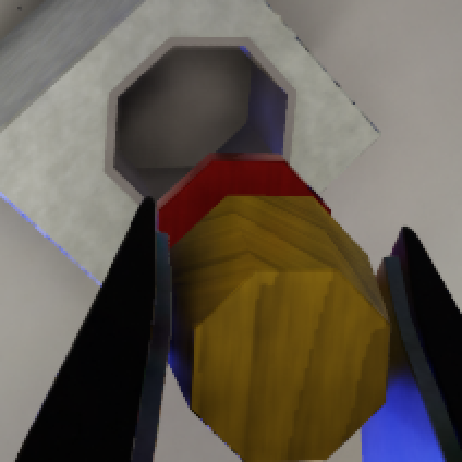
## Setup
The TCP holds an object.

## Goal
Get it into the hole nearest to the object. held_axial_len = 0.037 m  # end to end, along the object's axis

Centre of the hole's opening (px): (202, 130)
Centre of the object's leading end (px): (240, 236)
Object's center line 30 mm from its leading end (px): (279, 335)
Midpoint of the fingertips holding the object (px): (270, 233)
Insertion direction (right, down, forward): [-0.32, -0.21, 0.93]
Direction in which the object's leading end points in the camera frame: [-0.16, -0.09, 0.98]
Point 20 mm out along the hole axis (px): (238, 179)
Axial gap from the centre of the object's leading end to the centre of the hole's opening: 33.3 mm
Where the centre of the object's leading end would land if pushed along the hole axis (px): (179, 143)
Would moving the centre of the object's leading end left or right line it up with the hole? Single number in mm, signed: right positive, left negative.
3.7
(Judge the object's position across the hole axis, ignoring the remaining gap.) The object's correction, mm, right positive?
3.7 mm
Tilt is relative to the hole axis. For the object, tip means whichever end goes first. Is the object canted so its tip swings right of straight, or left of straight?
Right
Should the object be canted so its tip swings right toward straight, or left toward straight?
Left
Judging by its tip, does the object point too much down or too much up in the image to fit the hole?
down
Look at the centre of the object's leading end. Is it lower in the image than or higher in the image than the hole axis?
Lower
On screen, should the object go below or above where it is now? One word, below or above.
above
